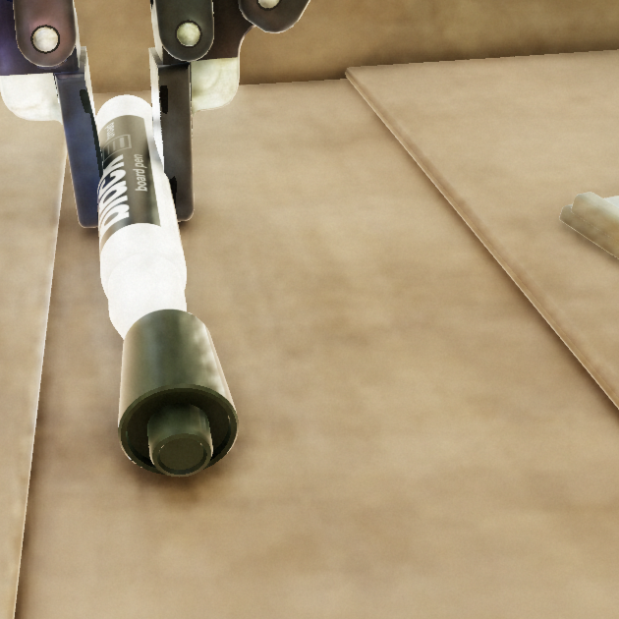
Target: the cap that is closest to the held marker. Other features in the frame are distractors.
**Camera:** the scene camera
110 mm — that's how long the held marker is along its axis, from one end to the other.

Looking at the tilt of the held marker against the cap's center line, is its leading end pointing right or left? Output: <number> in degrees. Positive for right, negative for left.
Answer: 0
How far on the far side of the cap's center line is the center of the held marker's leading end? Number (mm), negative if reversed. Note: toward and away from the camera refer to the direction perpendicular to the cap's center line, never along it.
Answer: 0.2
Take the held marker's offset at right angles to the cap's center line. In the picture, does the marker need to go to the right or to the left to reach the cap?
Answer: It needs to go to the right.
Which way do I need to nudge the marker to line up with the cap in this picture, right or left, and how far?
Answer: Right, 2.7 mm
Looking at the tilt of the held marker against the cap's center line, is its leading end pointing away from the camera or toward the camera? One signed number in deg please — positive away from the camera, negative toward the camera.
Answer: 0
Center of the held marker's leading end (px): (151, 340)
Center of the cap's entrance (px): (167, 345)
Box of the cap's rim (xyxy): [124, 309, 209, 379]
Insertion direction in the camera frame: [0.10, 0.62, -0.77]
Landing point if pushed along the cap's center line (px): (152, 348)
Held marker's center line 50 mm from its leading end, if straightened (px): (138, 214)
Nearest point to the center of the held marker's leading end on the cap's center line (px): (166, 337)
